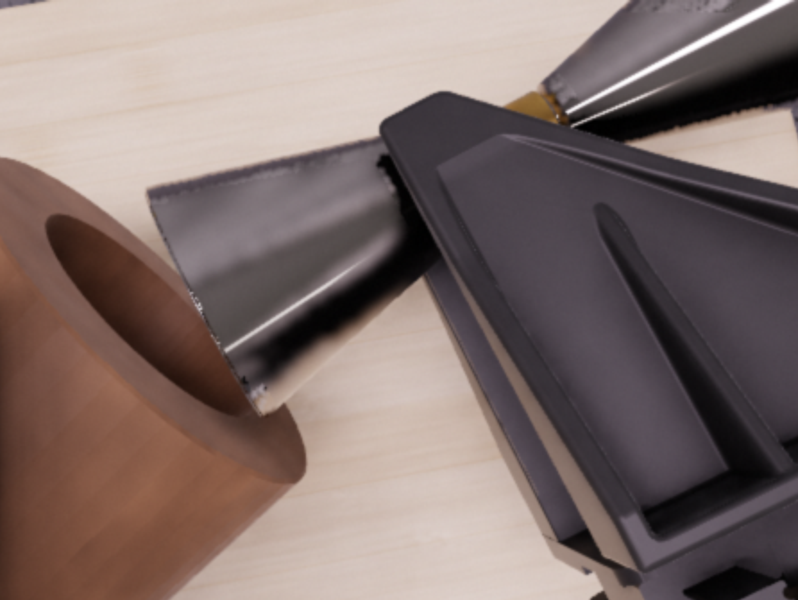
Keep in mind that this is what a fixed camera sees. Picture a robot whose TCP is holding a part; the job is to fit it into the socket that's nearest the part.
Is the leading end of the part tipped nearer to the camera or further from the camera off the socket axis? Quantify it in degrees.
Nearer, 8 deg
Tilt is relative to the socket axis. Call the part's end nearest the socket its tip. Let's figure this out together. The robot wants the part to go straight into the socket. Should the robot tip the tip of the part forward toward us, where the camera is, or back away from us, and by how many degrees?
Back away from us, 8 degrees.
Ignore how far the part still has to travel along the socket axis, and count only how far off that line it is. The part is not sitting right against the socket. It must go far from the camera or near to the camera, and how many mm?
Far from the camera, by 3.5 mm.
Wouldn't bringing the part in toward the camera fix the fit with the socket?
No
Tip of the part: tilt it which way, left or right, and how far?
18° to the right
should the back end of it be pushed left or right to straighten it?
left
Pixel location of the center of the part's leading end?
[204, 305]
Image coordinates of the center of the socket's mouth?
[154, 314]
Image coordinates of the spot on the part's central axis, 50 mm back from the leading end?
[458, 171]
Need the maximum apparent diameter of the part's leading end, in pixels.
261 px
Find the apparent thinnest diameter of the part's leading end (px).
17 px
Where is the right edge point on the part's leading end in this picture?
[263, 417]
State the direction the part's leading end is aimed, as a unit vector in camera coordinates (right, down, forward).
[-0.89, 0.45, 0.08]
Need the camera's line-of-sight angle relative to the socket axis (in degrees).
75 deg
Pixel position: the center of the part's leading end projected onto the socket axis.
[186, 281]
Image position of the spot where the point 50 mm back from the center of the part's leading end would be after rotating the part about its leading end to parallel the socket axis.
[413, 93]
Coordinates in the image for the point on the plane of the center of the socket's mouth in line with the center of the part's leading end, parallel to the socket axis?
[172, 338]
